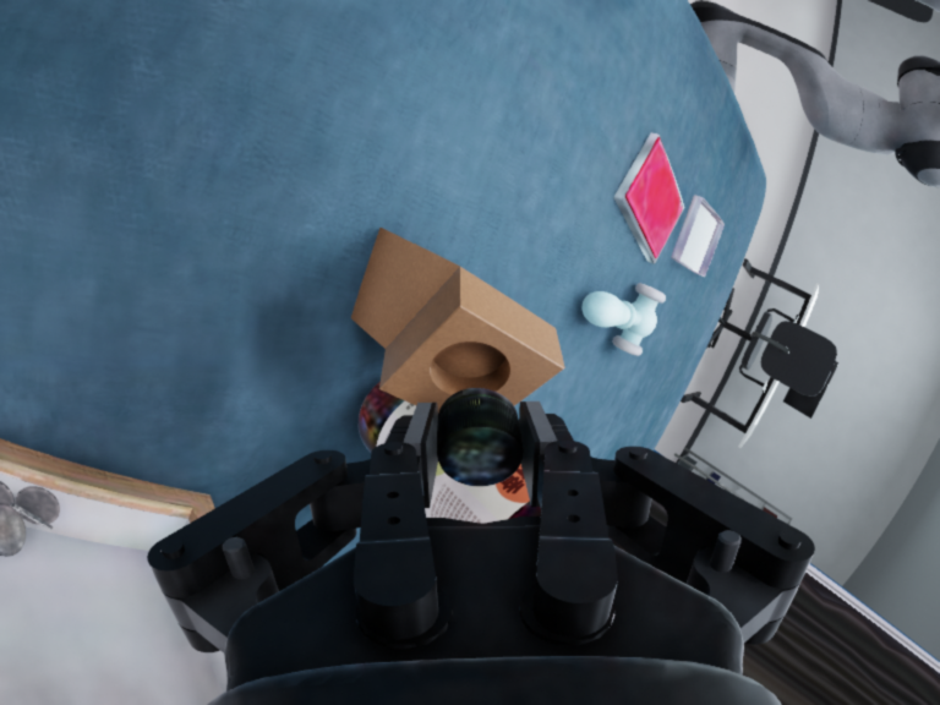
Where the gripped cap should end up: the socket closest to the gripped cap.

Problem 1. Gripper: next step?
Swing the gripped cap's tail end 12° away from the camera, pivoting on its leading end. Shift the gripped cap 2.3 mm left and 3.5 mm away from the camera. Then slide it straight in.
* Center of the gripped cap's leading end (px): [477, 419]
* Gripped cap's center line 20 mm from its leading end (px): [480, 459]
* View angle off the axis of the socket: 48°
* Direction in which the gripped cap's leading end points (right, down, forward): [-0.03, -0.55, 0.83]
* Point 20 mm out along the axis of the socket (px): [471, 410]
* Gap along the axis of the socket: 26.9 mm
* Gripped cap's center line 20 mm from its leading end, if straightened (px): [479, 466]
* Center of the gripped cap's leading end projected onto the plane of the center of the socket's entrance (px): [475, 365]
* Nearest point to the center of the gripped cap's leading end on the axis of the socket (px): [471, 424]
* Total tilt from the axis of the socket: 12°
